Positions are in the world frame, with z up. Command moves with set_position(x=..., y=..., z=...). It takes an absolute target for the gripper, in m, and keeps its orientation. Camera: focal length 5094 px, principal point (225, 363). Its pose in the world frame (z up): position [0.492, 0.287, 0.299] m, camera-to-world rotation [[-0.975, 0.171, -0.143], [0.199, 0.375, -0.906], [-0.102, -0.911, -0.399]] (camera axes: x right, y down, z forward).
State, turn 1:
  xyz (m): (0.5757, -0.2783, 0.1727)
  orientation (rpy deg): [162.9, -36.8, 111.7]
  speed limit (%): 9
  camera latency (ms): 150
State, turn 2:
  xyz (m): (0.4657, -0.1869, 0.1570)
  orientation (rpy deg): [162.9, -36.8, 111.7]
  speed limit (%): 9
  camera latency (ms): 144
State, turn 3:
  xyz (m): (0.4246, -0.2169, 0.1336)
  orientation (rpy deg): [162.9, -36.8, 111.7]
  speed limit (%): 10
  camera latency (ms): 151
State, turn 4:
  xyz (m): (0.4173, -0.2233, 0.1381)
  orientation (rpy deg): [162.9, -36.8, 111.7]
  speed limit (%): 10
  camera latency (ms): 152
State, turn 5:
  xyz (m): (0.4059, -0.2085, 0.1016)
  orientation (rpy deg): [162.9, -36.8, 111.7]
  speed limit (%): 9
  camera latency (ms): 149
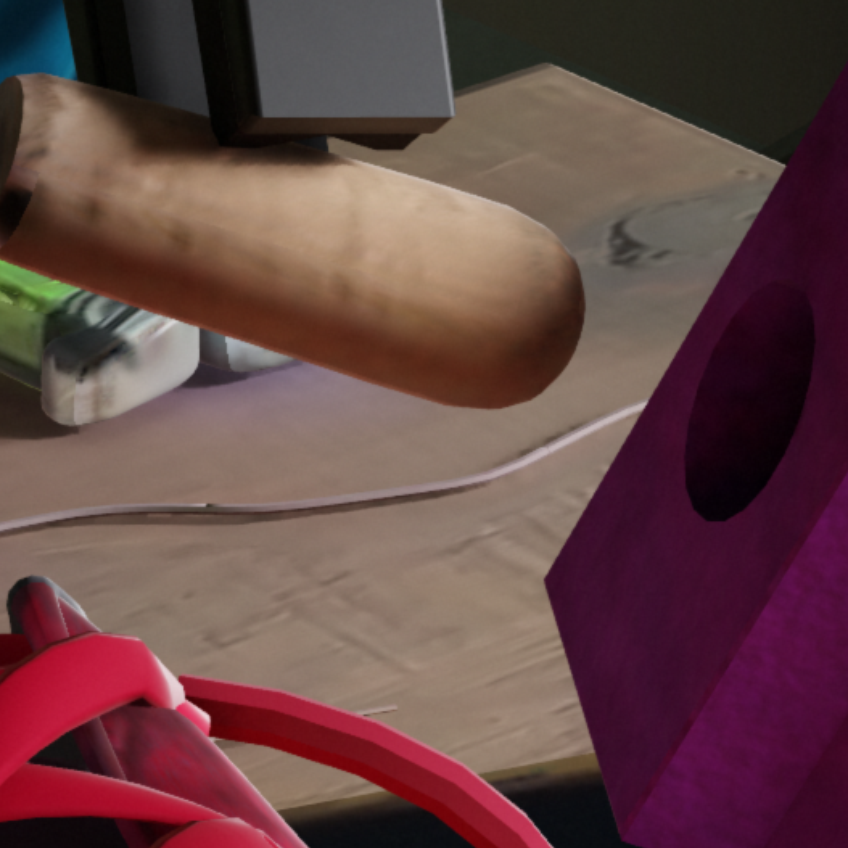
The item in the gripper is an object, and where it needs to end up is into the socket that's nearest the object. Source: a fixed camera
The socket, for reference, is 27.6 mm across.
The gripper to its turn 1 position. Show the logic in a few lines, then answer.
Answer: Now at (0.4059, -0.2085, 0.1016)
Move by (0.1698, -0.0698, 0.0711)
x: 0.4059 + 0.1698 = 0.5757
y: -0.2085 - 0.0698 = -0.2783
z: 0.1016 + 0.0711 = 0.1727
Answer: set_position(x=0.5757, y=-0.2783, z=0.1727)
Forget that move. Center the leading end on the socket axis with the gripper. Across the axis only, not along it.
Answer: set_position(x=0.4061, y=-0.2081, z=0.1013)
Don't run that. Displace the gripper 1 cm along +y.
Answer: set_position(x=0.4059, y=-0.1985, z=0.1016)
